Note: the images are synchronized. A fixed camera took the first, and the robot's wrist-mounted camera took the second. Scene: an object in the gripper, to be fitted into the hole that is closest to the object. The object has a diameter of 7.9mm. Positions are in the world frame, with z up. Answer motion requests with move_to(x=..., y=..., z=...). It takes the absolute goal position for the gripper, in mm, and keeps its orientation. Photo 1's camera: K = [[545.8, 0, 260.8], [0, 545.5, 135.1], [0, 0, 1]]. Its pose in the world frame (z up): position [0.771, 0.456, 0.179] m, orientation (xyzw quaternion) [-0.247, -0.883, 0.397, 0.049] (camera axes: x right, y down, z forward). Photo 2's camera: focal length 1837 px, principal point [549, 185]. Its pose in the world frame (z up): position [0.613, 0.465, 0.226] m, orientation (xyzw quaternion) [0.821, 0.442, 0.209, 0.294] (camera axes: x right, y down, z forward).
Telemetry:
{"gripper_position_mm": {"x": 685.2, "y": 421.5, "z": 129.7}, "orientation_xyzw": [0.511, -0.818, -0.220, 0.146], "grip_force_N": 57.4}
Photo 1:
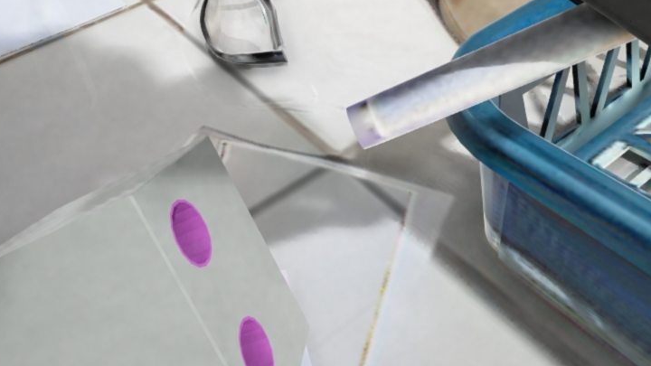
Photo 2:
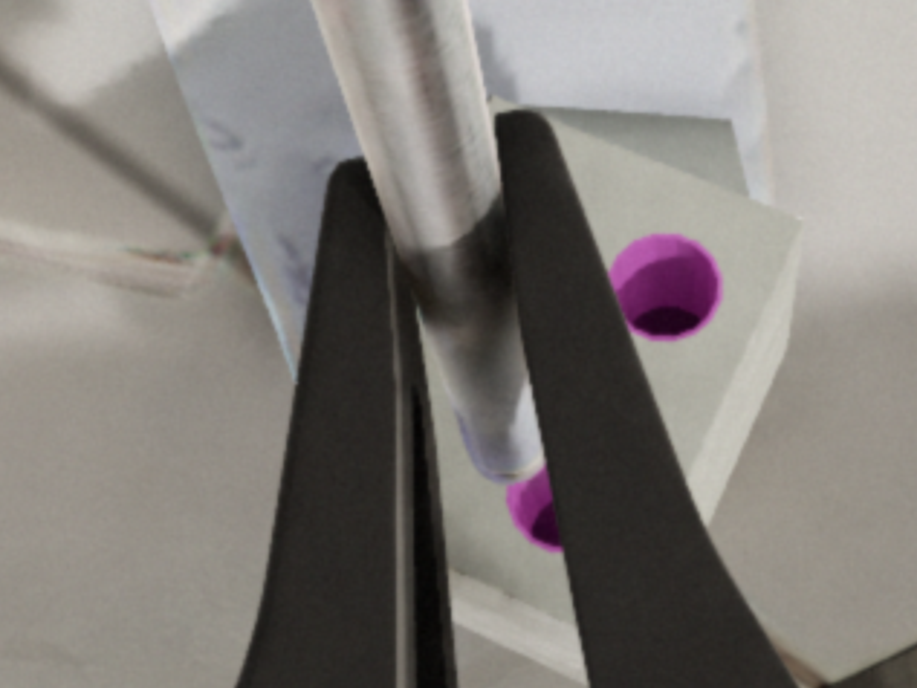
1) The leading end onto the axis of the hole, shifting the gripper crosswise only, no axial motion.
move_to(x=685.3, y=425.4, z=126.2)
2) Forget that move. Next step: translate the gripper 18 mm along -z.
move_to(x=685.2, y=421.5, z=111.7)
